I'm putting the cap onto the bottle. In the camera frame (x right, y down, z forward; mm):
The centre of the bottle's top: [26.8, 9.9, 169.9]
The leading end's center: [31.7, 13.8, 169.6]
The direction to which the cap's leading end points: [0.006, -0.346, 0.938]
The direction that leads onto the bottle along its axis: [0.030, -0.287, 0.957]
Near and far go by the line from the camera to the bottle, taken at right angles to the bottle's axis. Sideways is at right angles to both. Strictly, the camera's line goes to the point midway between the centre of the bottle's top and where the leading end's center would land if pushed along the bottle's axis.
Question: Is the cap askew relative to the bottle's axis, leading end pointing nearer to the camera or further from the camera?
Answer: Nearer
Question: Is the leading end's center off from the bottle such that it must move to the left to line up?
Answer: Yes
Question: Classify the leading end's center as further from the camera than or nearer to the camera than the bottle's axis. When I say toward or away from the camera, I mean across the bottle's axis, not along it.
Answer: Further
